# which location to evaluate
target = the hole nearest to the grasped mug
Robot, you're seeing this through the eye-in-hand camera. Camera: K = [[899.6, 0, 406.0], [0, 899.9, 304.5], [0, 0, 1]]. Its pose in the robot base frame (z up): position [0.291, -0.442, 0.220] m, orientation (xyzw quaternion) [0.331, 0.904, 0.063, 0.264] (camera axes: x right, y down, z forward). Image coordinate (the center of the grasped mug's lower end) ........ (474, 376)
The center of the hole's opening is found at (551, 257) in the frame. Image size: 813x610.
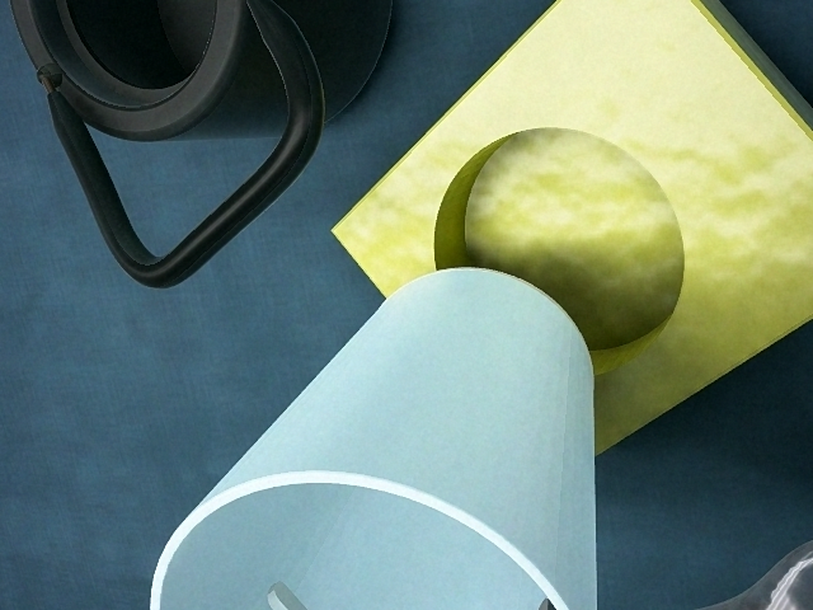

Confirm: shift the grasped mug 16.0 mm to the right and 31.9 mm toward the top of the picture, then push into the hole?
No. Tilt the grasped mug's back end 11.6 degrees to the left and 4.8 degrees toward the top of the picture, pivoting on its leading end. Then make that move, and slide it straight in.

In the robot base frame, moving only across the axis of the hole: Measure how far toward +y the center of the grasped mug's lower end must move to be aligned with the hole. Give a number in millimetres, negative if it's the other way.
-11.5

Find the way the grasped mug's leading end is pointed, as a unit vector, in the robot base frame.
[0.08, -0.20, -0.98]

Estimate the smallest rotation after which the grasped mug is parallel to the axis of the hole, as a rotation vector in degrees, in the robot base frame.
[12, 5, 0]

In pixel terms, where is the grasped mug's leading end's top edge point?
(475, 266)

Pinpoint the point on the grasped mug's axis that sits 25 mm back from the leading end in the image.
(456, 423)

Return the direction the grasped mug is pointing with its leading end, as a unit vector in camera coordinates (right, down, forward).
[0.24, -0.39, 0.89]

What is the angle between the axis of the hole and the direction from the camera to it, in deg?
22.4 degrees

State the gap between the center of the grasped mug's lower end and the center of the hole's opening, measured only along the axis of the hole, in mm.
11.4 mm

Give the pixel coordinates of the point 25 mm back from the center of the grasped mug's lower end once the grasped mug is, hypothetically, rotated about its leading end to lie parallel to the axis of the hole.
(436, 412)

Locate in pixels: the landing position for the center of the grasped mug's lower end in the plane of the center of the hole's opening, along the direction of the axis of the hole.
(489, 361)

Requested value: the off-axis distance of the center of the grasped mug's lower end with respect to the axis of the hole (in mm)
35.7 mm
